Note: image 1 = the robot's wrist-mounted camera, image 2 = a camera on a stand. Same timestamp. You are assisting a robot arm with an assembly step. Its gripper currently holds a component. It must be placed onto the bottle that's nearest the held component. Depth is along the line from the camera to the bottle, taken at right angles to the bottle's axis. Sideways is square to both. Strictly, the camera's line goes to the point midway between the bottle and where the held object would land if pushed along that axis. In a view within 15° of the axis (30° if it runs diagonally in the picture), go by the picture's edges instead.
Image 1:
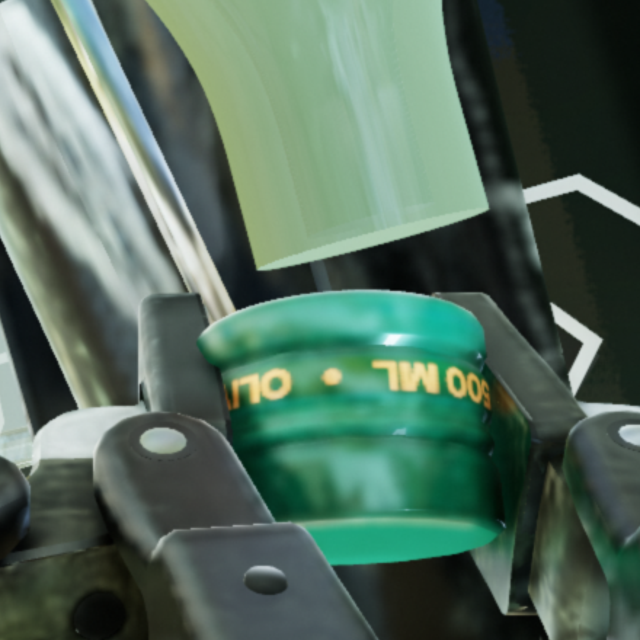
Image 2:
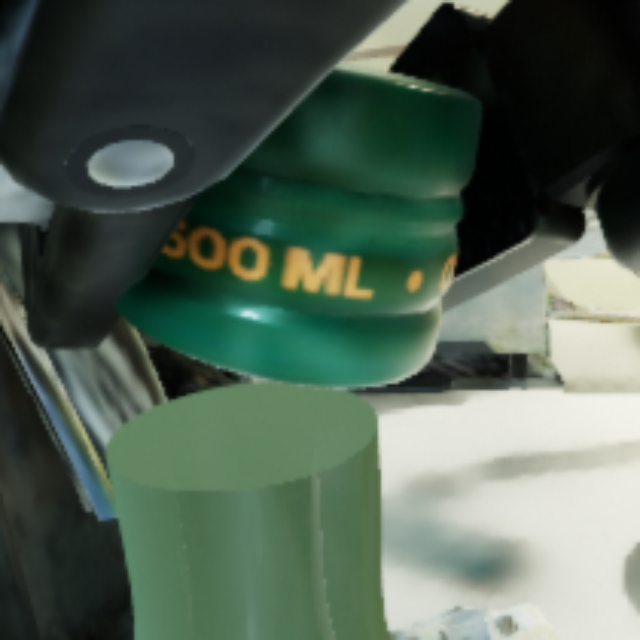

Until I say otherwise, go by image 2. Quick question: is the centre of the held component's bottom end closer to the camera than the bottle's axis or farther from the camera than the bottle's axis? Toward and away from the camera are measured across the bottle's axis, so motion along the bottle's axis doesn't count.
farther
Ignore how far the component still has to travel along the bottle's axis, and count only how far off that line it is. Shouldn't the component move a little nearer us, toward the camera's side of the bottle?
Yes
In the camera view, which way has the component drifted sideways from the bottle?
To the right
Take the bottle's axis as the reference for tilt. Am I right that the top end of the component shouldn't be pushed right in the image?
Yes
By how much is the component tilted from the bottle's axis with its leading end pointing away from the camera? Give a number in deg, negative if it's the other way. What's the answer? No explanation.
+9
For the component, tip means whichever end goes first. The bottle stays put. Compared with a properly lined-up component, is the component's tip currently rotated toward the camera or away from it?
The tip is rotated 9° away from the camera.
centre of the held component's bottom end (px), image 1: (335, 333)
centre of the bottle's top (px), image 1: (370, 240)
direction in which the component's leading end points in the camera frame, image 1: [-0.01, -0.94, 0.33]
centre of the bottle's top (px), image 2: (240, 428)
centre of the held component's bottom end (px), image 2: (268, 312)
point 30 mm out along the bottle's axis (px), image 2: (168, 86)
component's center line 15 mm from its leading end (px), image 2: (290, 150)
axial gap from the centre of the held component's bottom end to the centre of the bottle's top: 8.9 mm
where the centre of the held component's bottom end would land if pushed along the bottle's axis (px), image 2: (281, 403)
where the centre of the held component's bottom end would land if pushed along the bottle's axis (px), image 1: (314, 256)
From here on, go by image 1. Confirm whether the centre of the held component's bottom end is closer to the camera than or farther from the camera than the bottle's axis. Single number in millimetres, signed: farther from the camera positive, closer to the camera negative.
+1.6
